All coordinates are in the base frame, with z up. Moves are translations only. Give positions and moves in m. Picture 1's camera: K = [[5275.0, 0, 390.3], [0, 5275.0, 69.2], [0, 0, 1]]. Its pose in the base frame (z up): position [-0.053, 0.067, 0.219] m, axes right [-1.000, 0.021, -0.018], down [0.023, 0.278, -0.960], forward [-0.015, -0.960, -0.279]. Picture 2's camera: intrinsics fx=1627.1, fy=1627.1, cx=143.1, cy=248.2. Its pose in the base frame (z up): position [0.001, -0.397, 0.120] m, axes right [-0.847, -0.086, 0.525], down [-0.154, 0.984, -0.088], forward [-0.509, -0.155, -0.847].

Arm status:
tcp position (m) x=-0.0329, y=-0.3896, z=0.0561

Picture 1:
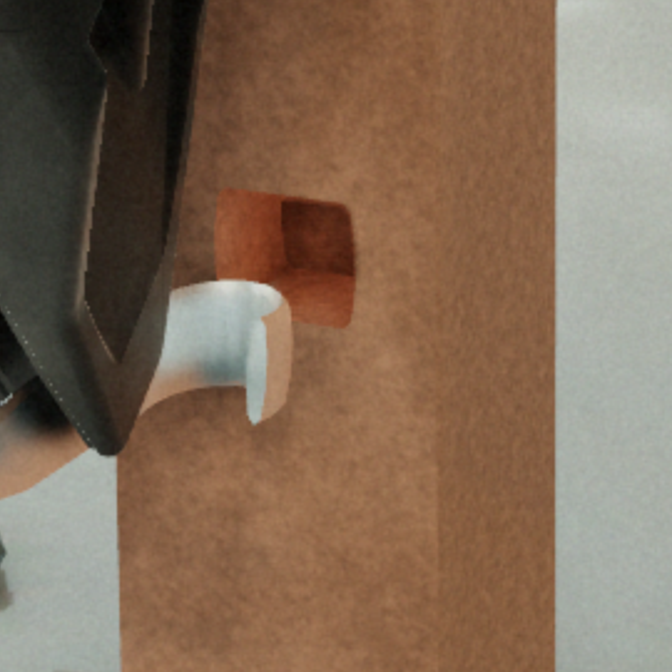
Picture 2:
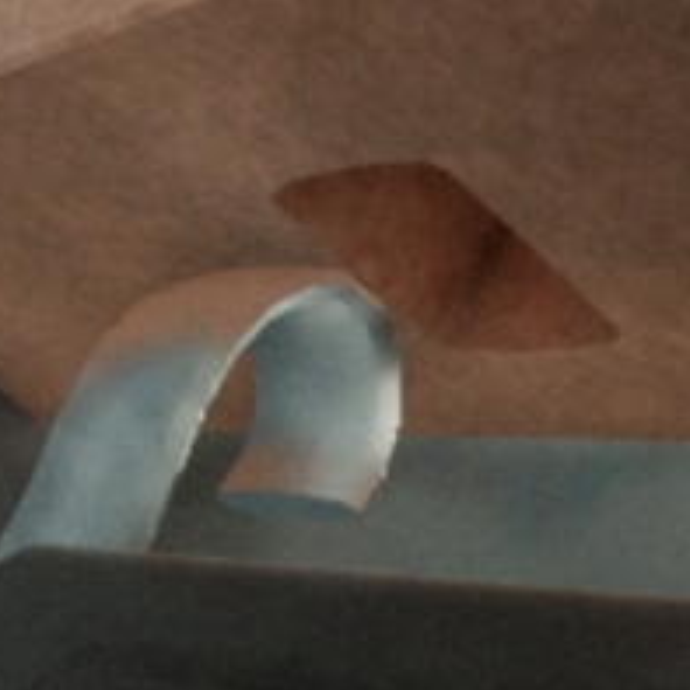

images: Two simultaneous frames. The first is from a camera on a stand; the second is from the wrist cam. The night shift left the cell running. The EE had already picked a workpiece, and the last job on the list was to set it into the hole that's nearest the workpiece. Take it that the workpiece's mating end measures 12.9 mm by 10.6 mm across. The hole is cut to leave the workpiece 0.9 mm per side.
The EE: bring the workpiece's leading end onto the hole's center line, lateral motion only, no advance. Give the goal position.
x=-0.0346, y=-0.3888, z=0.0632
